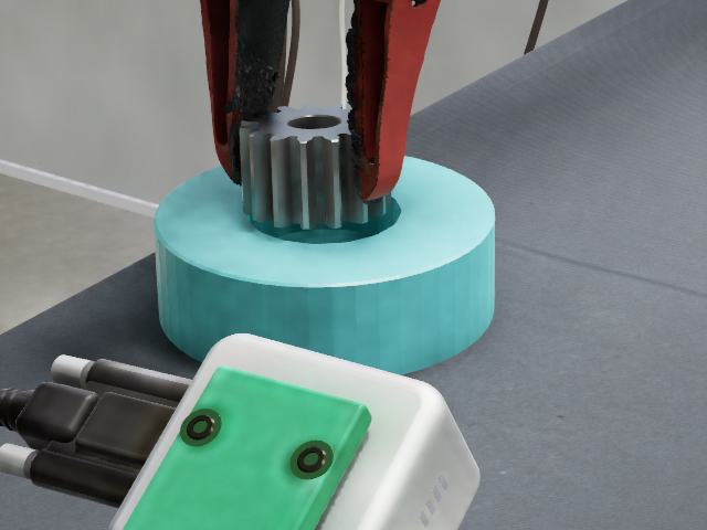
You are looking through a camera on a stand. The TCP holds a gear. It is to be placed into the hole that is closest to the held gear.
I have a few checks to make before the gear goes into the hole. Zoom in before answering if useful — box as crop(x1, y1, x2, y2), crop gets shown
crop(150, 40, 460, 350)
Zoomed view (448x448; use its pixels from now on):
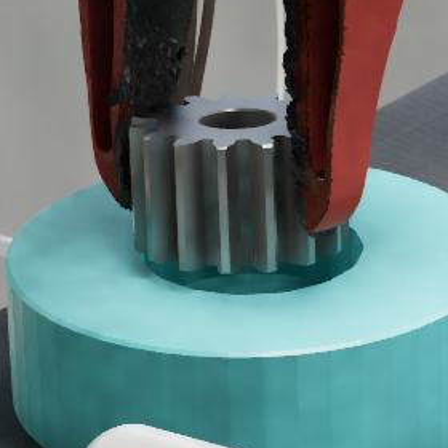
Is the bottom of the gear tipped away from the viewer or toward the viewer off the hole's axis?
toward
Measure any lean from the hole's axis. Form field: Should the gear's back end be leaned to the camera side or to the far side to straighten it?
The back end should be leaned 7° to the camera side.
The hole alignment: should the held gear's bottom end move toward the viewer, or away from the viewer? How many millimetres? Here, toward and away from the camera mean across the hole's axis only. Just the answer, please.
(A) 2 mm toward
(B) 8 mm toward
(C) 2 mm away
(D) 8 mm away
C
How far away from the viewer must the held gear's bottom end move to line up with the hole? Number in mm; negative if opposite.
2
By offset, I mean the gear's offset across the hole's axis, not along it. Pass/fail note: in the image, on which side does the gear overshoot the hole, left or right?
Left
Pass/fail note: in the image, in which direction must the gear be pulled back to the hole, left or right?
Right
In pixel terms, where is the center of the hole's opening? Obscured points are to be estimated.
(251, 248)
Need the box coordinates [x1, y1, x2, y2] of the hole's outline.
[141, 205, 363, 295]
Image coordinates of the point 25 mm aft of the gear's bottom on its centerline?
(237, 120)
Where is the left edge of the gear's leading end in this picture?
(133, 246)
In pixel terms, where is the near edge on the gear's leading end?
(242, 274)
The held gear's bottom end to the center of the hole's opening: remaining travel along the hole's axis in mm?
2 mm
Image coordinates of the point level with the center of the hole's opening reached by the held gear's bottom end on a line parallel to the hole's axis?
(242, 253)
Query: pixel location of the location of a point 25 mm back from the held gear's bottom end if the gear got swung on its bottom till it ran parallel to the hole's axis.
(238, 124)
